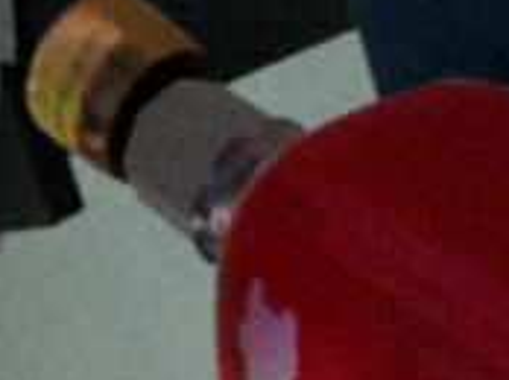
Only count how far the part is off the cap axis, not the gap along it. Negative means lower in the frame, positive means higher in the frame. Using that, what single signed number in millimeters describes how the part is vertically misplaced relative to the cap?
-1.5 mm
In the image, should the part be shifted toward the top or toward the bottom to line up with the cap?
Toward the top
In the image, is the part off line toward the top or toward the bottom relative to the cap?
Toward the bottom
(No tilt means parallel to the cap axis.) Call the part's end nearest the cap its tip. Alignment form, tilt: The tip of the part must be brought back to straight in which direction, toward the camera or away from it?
The tip must be brought back 10° toward the camera.
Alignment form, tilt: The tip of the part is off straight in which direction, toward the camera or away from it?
The tip is off straight by 10° away from the camera.
